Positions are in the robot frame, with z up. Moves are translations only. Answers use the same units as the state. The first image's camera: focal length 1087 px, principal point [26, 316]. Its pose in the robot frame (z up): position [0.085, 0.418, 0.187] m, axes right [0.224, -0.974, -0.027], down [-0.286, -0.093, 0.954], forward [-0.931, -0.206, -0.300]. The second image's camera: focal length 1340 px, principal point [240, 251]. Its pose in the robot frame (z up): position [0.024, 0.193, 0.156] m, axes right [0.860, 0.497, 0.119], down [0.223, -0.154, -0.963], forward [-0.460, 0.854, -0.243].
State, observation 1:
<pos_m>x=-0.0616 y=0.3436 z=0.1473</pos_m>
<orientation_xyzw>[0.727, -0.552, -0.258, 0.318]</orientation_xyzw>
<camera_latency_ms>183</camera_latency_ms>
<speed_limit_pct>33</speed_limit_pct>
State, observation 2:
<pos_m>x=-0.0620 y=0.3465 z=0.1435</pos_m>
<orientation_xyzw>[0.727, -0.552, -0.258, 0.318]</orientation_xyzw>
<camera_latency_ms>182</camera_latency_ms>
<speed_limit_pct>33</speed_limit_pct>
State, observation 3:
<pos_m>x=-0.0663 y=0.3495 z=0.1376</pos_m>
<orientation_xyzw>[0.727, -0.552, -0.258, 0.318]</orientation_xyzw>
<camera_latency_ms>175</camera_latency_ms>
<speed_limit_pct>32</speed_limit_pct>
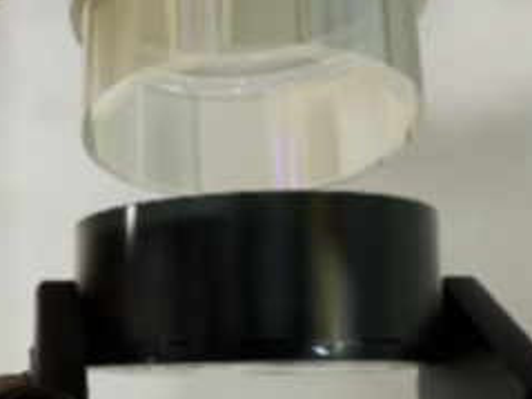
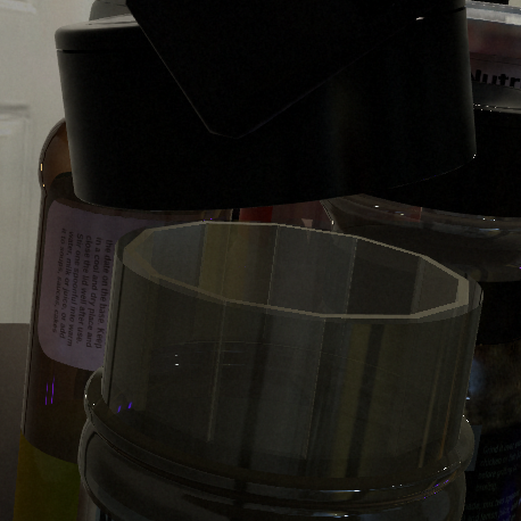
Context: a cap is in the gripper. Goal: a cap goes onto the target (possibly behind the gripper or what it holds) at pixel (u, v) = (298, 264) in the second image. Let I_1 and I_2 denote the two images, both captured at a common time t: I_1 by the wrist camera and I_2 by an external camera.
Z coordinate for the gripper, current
0.1376 m
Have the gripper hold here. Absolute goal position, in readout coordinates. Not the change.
x=-0.0663 y=0.3495 z=0.1376
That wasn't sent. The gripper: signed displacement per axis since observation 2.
x=-0.0043 y=0.0030 z=-0.0059
